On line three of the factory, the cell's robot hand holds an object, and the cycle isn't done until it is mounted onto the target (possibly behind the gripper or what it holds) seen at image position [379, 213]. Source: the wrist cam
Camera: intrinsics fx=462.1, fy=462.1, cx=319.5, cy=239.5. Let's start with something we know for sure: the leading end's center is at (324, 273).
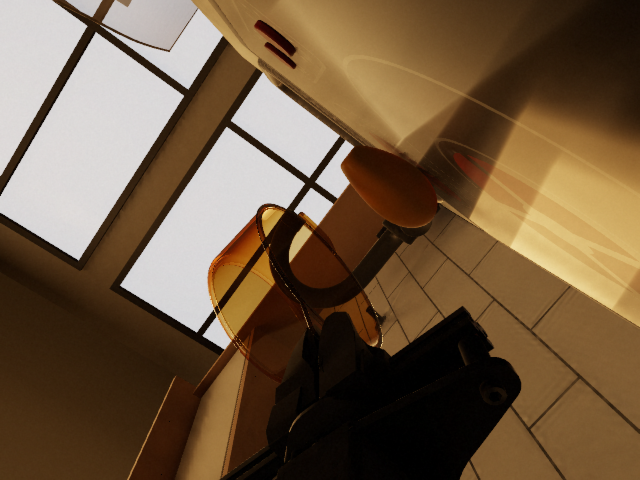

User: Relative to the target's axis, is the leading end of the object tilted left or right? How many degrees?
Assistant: Right, 13°
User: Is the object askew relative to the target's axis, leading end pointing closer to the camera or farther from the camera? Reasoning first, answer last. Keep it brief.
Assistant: Leading end at (324, 273)
30 mm back along its center line: (277, 310)
If it were straight, that would be at (286, 321)
The difference has a component of 1.6 px farther from the camera
At about 0.75 px/mm, that's 1.6 / 0.75 = 2.1 mm
Its back end leans asin(2.1 / 30) = 4° that way, so its leading end points closer to the camera
Answer: Closer
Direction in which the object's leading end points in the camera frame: [0.74, -0.62, -0.26]
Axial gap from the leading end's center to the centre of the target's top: 37.3 mm
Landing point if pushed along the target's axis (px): (373, 209)
